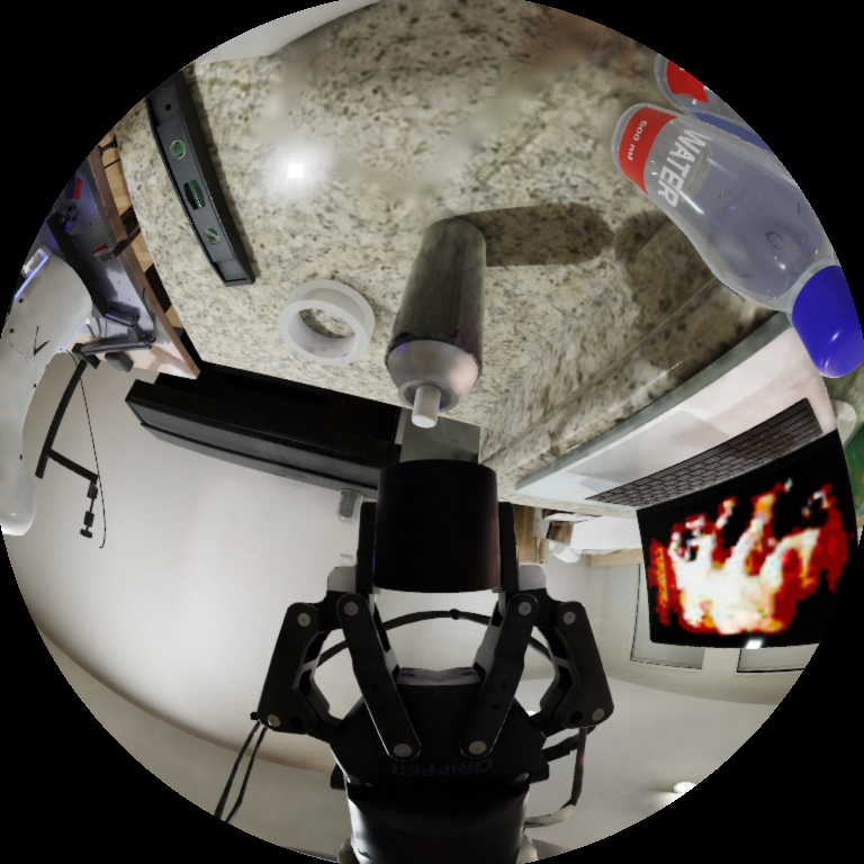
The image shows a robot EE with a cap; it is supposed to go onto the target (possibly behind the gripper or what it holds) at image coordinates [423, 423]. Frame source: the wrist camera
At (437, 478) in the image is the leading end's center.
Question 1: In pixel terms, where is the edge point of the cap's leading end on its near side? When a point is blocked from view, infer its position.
(442, 458)
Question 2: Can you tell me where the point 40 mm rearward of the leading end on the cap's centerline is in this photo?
(436, 571)
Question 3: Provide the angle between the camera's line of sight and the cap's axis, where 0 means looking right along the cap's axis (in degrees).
74°
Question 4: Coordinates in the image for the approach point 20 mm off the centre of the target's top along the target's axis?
(417, 463)
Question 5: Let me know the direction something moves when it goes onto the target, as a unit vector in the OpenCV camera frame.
[0.13, -0.90, 0.42]
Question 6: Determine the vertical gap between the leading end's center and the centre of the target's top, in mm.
25.2 mm
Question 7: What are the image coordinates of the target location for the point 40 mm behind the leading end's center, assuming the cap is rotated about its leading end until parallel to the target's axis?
(425, 570)
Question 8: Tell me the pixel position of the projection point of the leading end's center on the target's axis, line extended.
(415, 474)
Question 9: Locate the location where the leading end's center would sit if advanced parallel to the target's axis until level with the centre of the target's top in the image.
(444, 426)
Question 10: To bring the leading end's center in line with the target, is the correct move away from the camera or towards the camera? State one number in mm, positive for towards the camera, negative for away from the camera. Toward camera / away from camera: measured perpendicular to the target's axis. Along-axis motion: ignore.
1.0
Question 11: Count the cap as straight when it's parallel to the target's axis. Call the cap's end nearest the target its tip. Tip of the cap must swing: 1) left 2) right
2
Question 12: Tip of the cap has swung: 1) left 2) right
1
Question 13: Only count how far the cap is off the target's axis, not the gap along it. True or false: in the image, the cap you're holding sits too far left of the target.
False
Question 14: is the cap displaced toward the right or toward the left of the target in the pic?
toward the right
